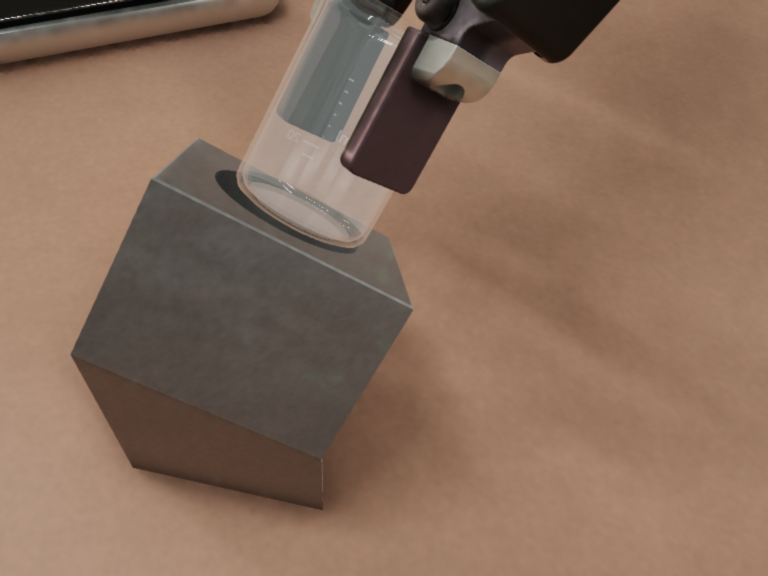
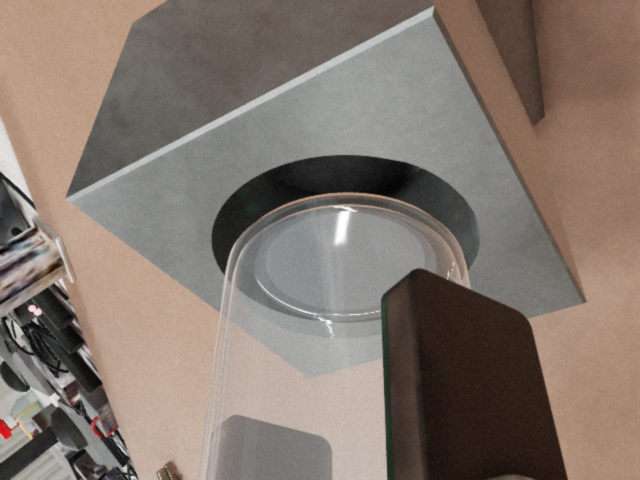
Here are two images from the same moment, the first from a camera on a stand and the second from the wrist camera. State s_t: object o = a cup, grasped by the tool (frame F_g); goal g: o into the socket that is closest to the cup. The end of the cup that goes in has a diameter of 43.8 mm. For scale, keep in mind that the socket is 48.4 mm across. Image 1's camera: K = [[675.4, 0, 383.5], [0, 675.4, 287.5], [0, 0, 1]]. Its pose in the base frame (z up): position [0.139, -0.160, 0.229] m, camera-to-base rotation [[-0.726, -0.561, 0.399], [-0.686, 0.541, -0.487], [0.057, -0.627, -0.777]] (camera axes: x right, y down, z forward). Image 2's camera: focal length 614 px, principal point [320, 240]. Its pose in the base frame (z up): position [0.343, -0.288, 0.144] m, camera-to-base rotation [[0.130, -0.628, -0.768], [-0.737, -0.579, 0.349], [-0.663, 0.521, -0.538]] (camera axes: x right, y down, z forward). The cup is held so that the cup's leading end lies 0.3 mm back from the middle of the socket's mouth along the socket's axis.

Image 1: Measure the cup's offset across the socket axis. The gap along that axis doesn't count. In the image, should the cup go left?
Yes
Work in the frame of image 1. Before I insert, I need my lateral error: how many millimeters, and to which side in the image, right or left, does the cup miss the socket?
2.9 mm, right
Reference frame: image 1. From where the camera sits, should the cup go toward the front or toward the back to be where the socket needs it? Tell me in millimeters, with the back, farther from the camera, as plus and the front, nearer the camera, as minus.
+1.4 mm
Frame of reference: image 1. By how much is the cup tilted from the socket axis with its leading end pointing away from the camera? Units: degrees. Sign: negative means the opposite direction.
-1
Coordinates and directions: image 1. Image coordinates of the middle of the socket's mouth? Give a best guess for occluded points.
[289, 210]
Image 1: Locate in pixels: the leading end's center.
[297, 215]
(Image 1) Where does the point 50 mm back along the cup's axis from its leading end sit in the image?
[378, 65]
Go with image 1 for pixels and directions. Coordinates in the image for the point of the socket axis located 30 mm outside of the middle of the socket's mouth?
[335, 123]
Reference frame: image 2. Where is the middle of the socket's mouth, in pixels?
[344, 252]
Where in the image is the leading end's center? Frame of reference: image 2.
[344, 263]
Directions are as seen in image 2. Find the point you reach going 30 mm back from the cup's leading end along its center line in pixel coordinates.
[349, 417]
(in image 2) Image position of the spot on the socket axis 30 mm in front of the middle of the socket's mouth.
[346, 407]
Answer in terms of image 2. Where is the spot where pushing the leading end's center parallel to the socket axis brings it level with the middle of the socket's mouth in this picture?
[344, 262]
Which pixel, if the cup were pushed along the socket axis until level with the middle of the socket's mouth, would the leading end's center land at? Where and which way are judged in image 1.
[296, 216]
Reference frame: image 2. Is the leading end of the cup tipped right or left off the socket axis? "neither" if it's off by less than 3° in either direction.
neither
